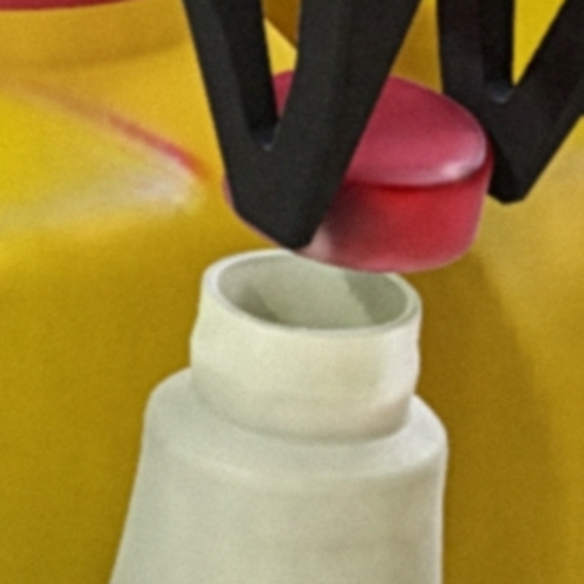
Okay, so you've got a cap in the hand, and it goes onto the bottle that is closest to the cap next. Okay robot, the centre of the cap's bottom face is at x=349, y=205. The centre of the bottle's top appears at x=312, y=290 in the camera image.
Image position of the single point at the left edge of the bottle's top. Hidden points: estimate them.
x=202, y=277
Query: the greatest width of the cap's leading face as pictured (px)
261
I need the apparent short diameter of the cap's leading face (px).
124
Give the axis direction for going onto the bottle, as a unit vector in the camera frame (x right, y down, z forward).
[-0.06, 0.92, 0.40]
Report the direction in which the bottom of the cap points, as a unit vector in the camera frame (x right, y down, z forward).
[-0.13, 0.85, 0.52]
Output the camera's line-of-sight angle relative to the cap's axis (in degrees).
61
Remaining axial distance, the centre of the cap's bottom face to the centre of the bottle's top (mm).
16 mm
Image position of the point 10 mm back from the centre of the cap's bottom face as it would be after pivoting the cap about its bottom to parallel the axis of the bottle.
x=356, y=142
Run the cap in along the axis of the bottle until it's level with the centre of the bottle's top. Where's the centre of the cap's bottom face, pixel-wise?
x=337, y=306
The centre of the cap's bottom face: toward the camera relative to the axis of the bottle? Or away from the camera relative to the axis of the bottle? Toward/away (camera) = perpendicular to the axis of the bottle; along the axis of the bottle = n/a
Toward
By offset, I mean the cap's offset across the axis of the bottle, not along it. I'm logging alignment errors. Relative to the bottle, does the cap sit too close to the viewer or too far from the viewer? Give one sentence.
It sits too close to the viewer.
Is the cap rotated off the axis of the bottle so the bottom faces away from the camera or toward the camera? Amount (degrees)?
7° away
